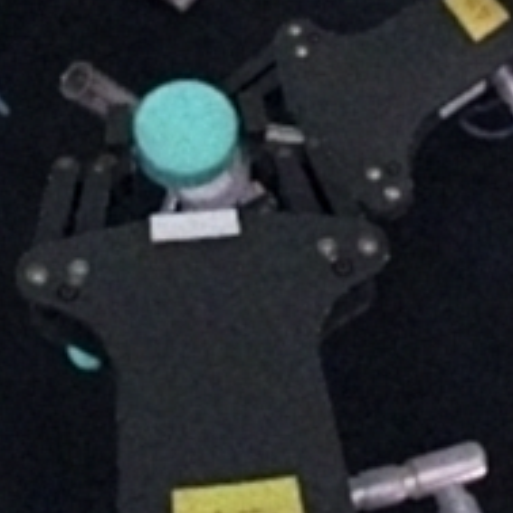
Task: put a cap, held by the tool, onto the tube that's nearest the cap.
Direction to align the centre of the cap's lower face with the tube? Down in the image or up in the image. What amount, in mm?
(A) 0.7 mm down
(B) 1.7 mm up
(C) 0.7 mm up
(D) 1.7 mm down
D
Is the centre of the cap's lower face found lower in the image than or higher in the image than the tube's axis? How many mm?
higher, 1.7 mm
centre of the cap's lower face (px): (185, 141)
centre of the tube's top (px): (198, 165)
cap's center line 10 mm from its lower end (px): (185, 130)
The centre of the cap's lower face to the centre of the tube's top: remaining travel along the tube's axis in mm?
Hard to tell at this size: probably 5 to 29 mm. A closer look would settle it.
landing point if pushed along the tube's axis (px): (199, 160)
